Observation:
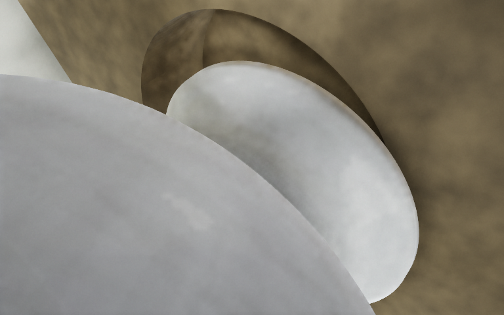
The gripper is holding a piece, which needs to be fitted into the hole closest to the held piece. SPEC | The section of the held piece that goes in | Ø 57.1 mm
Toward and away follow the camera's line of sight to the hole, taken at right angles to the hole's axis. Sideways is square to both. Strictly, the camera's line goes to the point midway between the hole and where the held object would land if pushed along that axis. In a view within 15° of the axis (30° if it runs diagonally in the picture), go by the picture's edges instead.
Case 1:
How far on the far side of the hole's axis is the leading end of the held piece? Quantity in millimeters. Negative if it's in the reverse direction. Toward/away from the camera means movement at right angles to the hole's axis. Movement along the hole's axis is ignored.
-12.0
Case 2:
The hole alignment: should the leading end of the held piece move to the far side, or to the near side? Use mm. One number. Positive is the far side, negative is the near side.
12.0
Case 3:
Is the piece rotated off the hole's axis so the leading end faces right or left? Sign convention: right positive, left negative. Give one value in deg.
0
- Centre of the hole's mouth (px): x=249, y=161
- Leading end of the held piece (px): x=277, y=192
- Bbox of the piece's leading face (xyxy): [173, 61, 418, 297]
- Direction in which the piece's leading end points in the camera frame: [0.57, -0.55, 0.61]
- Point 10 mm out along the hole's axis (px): x=218, y=190
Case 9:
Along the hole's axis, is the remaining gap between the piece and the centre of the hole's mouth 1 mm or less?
No
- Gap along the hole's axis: 9.7 mm
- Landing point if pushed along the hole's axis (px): x=307, y=160
